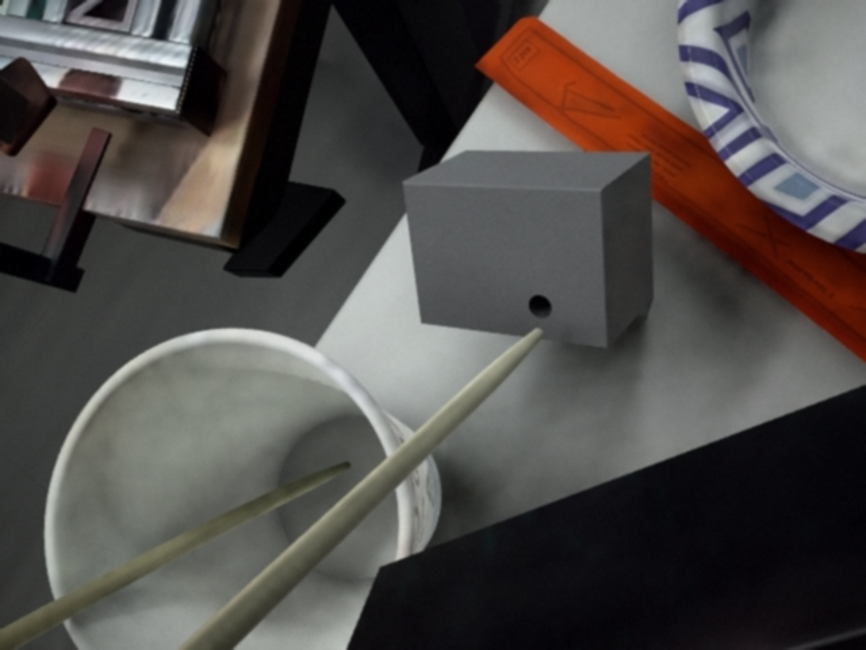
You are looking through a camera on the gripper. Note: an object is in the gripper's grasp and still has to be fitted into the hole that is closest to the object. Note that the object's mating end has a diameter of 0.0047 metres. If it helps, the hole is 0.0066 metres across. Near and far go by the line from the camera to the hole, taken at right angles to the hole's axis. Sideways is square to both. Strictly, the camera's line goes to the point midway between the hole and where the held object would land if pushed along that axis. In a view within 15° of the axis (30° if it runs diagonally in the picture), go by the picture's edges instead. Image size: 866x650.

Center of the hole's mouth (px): (540, 306)
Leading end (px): (539, 333)
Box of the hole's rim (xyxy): [528, 294, 551, 318]
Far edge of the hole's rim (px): (532, 313)
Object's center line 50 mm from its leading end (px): (456, 410)
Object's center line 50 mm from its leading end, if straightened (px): (439, 427)
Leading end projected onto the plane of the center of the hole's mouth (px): (552, 320)
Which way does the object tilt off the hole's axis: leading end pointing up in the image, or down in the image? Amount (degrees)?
0°
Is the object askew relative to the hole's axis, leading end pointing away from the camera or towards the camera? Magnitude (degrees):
Away, 7°
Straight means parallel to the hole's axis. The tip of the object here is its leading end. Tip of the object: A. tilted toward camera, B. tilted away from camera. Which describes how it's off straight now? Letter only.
B
